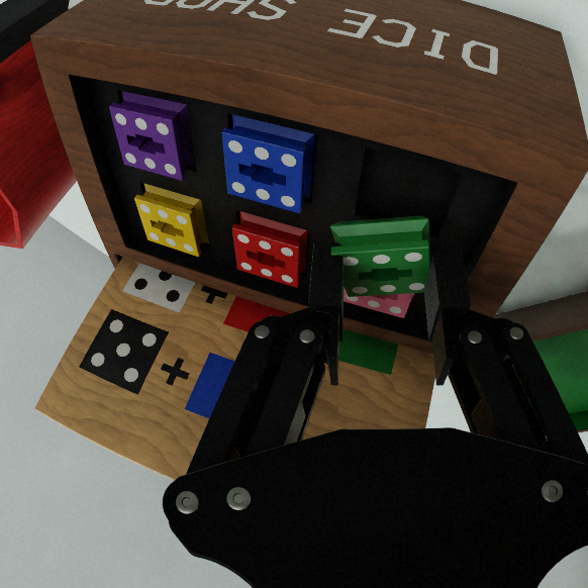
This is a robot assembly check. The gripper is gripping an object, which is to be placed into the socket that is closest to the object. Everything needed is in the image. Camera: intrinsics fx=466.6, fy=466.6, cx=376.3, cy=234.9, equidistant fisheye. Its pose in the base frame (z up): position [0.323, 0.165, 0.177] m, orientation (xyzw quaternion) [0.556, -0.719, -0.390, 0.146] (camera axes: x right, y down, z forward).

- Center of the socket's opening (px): x=404, y=195
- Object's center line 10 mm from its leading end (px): x=384, y=271
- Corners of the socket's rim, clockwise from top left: x=364, y=146, x=463, y=174, x=438, y=238, x=352, y=214
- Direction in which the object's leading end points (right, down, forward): [0.00, -0.83, 0.56]
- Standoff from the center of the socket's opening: 13.5 mm
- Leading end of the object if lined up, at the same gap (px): x=395, y=228
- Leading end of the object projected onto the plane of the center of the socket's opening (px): x=393, y=208
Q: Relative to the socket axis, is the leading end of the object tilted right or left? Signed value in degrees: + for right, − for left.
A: -14
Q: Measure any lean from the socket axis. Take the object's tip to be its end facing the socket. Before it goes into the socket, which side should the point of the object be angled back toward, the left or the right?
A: It should be angled back toward the right.
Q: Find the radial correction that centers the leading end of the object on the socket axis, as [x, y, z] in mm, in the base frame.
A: [4.7, -5.0, 0.0]
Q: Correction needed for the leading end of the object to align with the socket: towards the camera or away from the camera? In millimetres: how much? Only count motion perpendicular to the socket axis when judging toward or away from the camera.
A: 6.5 mm towards
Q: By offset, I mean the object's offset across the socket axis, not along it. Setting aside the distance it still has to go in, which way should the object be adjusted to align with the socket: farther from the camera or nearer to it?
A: Nearer
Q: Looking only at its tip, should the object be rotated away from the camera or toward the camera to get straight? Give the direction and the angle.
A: Away from the camera, 6°
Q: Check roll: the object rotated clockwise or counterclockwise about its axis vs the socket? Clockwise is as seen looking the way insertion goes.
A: Counterclockwise
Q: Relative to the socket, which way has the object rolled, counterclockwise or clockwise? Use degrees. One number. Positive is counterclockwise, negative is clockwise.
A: 15
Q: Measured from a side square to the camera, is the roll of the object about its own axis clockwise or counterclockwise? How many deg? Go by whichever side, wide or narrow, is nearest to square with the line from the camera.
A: 6° counterclockwise
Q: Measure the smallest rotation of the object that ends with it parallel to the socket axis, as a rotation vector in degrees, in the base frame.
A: [-9, 12, 0]
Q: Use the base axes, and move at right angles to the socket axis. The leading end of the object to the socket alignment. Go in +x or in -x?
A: +x
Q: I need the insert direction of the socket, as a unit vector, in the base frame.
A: [0.00, 0.00, -1.00]
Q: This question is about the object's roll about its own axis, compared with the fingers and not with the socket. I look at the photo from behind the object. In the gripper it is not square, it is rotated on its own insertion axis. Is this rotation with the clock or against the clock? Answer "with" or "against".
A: against
